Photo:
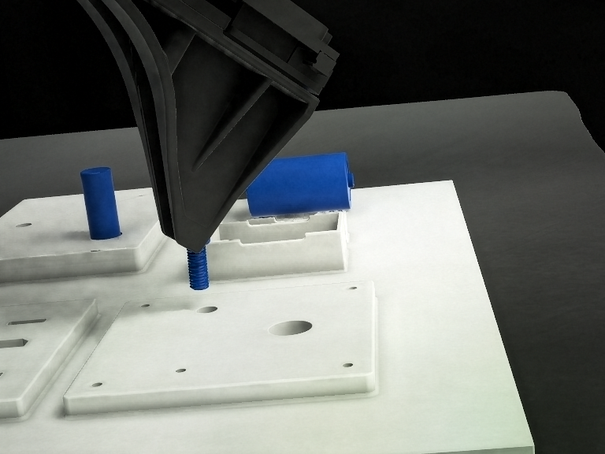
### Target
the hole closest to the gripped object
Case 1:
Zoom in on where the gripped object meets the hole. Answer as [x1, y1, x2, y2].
[130, 220, 240, 330]
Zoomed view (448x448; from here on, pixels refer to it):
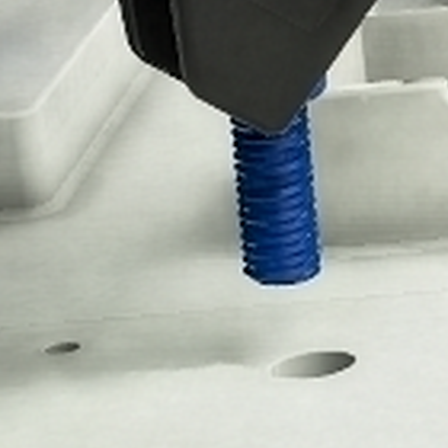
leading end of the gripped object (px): (282, 271)
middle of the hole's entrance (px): (311, 364)
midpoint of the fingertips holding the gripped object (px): (202, 93)
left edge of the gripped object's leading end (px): (243, 275)
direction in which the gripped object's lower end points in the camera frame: [0.05, 0.94, 0.34]
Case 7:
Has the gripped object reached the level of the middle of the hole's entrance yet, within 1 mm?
no
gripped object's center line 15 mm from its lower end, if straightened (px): (264, 134)
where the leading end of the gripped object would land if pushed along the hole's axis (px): (293, 352)
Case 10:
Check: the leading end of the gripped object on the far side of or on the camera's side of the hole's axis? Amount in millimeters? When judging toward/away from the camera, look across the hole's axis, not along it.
far side, 5 mm
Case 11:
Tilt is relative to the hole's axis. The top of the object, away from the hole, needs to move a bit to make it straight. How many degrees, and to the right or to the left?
2° to the left
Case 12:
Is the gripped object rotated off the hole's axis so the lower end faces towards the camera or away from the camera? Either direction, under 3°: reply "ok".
away
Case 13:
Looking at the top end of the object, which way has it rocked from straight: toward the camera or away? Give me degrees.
Toward the camera, 7°
